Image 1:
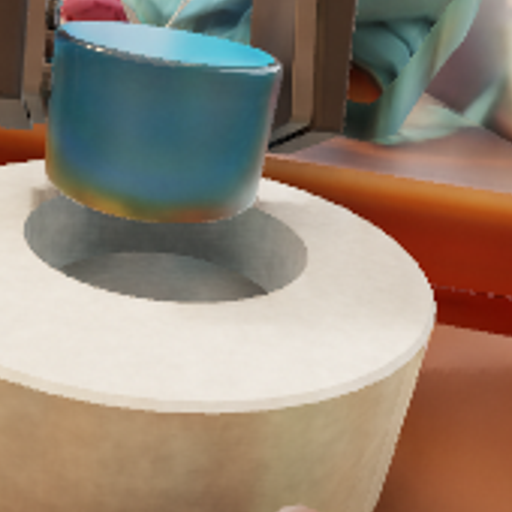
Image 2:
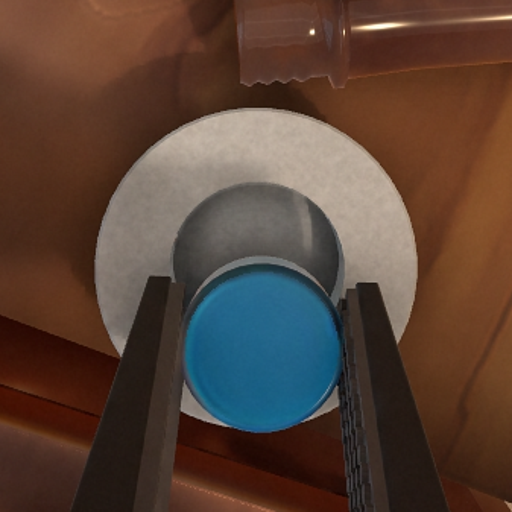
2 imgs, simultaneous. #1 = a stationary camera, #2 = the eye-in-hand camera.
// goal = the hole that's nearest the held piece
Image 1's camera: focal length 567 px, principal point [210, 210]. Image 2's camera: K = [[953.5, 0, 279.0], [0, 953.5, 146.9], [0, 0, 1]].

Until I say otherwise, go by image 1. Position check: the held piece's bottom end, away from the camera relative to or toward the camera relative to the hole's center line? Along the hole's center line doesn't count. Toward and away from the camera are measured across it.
away
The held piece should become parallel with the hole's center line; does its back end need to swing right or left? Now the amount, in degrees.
left, 1°
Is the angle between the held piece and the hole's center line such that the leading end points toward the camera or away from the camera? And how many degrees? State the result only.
away, 3°
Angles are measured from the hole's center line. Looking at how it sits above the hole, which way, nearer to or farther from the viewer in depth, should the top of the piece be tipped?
Away from the viewer
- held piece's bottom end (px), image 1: [153, 178]
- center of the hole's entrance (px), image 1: [169, 231]
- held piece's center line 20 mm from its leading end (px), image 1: [170, 45]
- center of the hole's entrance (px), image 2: [257, 269]
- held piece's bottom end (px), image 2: [261, 332]
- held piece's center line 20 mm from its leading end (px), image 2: [261, 348]
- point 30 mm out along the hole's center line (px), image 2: [260, 294]
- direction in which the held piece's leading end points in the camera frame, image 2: [-0.03, 0.04, 1.00]
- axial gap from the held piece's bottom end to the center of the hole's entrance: 0.0032 m
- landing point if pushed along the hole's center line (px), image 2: [260, 328]
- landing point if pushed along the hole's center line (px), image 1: [151, 197]
